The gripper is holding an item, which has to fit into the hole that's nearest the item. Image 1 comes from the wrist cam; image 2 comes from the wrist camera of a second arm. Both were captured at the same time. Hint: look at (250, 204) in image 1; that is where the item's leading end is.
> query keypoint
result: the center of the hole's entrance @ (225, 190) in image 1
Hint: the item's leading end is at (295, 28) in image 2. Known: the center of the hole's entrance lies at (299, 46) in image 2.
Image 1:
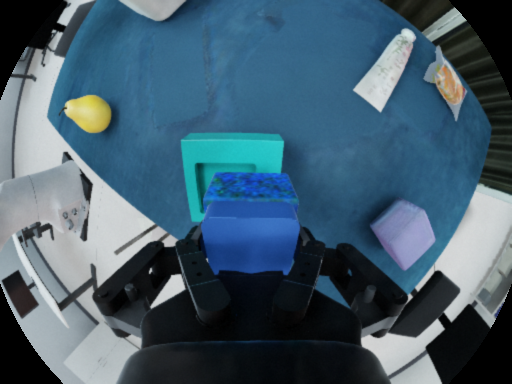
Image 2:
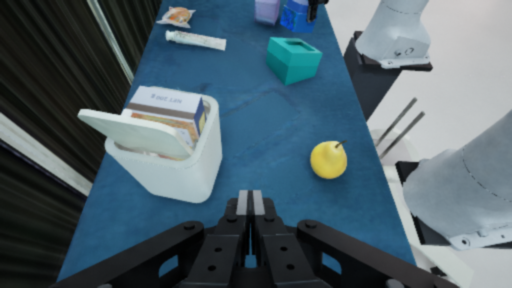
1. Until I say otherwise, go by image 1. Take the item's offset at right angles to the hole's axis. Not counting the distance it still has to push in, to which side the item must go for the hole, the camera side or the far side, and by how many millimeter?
To the far side, 8.4 mm.
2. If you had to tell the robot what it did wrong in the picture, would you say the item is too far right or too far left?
I'd say it's too far right.
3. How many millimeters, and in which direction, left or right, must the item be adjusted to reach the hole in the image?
26.5 mm, left
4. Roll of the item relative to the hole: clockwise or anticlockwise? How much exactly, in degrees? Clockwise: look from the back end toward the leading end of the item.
1 degree anticlockwise
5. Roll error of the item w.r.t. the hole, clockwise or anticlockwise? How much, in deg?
1 degree anticlockwise
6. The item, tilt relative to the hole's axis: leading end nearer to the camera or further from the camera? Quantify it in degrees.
1 degree further
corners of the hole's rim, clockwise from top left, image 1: (194, 162), (256, 163), (253, 215), (200, 213)
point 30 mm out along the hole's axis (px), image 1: (222, 205)
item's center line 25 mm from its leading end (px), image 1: (250, 221)
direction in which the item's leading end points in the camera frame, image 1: [-0.02, -0.48, 0.88]
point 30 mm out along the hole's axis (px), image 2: (303, 34)
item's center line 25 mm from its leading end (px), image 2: (298, 17)
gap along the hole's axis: 35.9 mm
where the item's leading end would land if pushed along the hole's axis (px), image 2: (291, 42)
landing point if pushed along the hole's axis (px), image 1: (250, 186)
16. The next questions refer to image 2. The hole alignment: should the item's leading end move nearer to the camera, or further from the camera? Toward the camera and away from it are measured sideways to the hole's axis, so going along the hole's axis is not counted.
nearer
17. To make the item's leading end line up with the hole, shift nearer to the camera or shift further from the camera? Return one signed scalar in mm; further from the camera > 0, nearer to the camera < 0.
-16.3
